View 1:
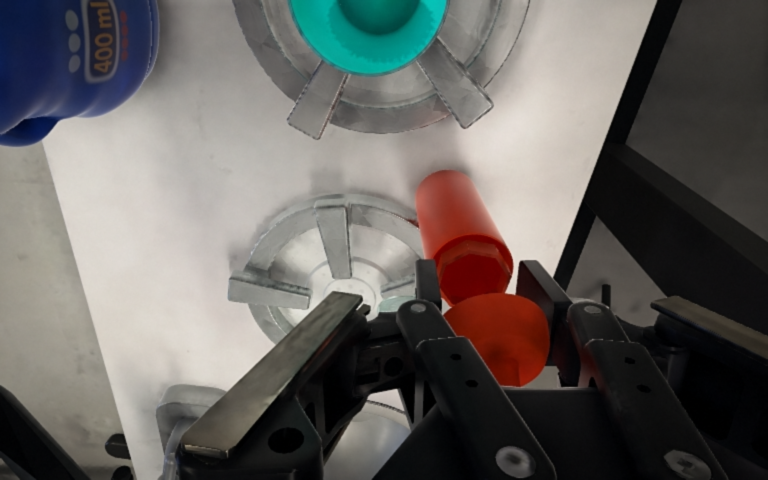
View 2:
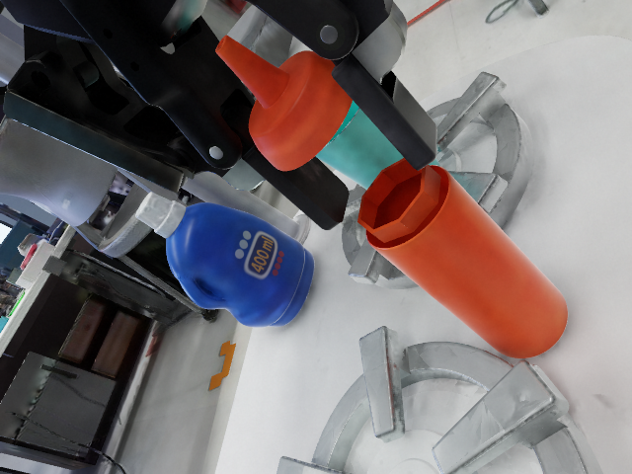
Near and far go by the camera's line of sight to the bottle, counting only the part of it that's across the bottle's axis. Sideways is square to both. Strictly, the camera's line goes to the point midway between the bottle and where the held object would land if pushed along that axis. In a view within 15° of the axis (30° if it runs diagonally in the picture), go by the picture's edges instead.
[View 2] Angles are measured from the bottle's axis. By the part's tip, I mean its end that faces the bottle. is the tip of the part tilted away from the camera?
yes

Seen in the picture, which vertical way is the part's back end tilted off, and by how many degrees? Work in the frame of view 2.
Down, 2°

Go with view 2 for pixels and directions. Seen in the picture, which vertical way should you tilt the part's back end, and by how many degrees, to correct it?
Up, 2°

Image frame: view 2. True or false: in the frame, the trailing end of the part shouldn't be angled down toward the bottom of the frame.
True

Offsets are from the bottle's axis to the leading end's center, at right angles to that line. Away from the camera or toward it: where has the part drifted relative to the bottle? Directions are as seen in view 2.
Away from it

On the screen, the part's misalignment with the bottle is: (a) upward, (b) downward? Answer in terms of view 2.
(a) upward

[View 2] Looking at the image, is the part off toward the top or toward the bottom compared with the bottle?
It's off toward the top of the image.
